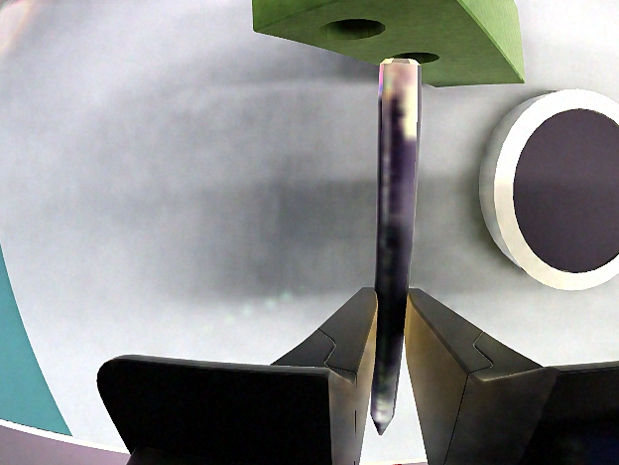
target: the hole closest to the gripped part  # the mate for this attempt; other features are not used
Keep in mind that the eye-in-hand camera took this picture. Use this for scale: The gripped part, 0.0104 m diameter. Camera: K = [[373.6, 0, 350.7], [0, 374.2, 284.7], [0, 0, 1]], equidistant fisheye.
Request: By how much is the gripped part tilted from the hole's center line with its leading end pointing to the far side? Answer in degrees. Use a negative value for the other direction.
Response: -8

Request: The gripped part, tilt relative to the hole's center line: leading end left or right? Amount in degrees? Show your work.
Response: Leading end at (400, 60)
50 mm back along its center line: (393, 257)
If it were straight, that would be at (410, 266)
The difference has a component of 16.2 px left
At about 3.9 px/mm, that's 16.2 / 3.9 = 4.2 mm
Its tail end leans asin(4.2 / 50) = 5° that way, so its leading end points right
Answer: 5° right

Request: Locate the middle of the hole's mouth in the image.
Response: (351, 30)

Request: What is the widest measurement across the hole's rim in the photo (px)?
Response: 69

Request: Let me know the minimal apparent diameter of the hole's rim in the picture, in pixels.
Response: 21

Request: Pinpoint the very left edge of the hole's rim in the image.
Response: (316, 33)

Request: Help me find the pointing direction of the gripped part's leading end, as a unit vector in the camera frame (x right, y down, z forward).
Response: [0.00, -0.88, -0.47]

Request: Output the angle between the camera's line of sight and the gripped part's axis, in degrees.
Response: 84

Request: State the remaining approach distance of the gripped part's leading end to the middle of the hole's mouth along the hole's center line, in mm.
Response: 8.4 mm

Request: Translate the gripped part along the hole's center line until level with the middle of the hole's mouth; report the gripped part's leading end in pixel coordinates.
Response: (397, 27)

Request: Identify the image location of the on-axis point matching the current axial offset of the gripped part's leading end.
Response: (353, 62)
